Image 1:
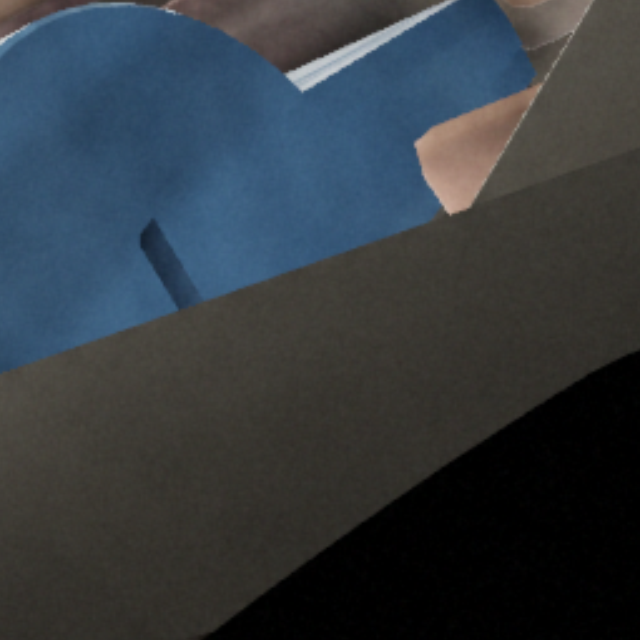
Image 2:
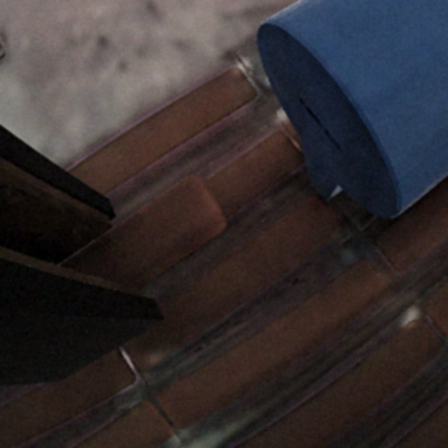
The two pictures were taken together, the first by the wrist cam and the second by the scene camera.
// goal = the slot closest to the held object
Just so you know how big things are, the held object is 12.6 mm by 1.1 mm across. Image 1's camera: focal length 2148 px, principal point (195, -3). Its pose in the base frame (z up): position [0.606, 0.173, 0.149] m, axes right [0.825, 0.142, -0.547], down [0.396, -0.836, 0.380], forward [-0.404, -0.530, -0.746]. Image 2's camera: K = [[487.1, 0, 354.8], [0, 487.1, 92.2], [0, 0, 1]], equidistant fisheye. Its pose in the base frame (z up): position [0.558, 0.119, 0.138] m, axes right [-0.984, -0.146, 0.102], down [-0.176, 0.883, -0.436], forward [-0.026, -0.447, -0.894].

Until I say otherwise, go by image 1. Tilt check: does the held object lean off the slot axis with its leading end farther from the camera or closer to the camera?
Closer
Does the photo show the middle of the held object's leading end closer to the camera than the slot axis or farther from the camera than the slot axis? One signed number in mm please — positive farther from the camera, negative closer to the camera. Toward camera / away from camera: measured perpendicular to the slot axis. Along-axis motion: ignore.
-2
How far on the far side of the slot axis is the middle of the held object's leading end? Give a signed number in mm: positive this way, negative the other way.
-2
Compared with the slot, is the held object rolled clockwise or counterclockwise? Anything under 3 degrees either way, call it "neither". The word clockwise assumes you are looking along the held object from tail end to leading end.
Counterclockwise
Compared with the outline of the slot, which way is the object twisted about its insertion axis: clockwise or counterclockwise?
It's twisted counterclockwise.
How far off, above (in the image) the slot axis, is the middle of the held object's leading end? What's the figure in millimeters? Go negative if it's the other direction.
0
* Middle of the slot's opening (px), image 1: (200, 320)
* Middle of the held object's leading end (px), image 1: (459, 232)
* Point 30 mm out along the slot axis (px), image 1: (582, 182)
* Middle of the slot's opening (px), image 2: (320, 125)
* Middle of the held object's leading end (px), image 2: (213, 195)
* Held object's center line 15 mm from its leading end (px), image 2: (143, 242)
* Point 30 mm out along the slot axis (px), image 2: (179, 220)
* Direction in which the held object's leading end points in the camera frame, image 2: [0.82, -0.55, 0.19]
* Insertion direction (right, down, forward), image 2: [0.78, -0.52, 0.34]
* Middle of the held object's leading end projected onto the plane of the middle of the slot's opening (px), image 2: (322, 122)
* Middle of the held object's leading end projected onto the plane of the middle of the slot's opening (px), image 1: (179, 332)
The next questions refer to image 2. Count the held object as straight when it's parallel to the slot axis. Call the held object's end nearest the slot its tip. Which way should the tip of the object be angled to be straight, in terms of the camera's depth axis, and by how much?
Away from the camera, 9.0°
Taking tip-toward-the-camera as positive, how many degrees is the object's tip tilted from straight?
9.0 degrees
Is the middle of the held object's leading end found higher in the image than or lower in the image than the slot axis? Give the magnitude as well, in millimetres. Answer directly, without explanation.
0 mm
